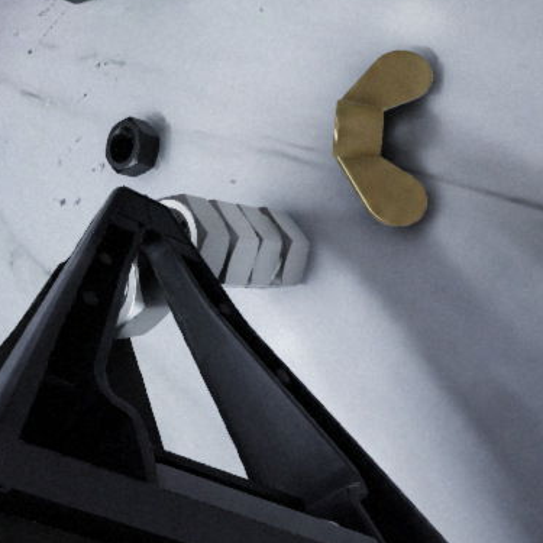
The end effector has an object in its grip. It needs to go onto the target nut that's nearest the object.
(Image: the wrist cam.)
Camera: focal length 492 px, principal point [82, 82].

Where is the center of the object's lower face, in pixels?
[141, 274]
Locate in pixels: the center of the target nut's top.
[165, 238]
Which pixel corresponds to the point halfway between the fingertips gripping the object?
[111, 244]
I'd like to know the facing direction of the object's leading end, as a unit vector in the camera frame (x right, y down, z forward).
[0.80, 0.18, 0.57]
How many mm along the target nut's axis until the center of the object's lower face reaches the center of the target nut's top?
14.7 mm
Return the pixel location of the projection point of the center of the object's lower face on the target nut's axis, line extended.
[126, 232]
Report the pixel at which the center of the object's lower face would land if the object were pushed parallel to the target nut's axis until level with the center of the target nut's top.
[182, 277]
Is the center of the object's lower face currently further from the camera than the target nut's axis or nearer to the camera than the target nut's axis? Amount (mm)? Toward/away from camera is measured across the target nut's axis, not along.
Nearer, 6.6 mm
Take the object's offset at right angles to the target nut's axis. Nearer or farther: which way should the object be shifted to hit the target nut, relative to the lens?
Farther
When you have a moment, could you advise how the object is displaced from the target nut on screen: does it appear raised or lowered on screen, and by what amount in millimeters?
Lowered, 9.7 mm
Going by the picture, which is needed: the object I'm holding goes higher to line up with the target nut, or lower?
higher
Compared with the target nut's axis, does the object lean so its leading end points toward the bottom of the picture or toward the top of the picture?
Up
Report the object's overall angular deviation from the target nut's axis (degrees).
5.4°
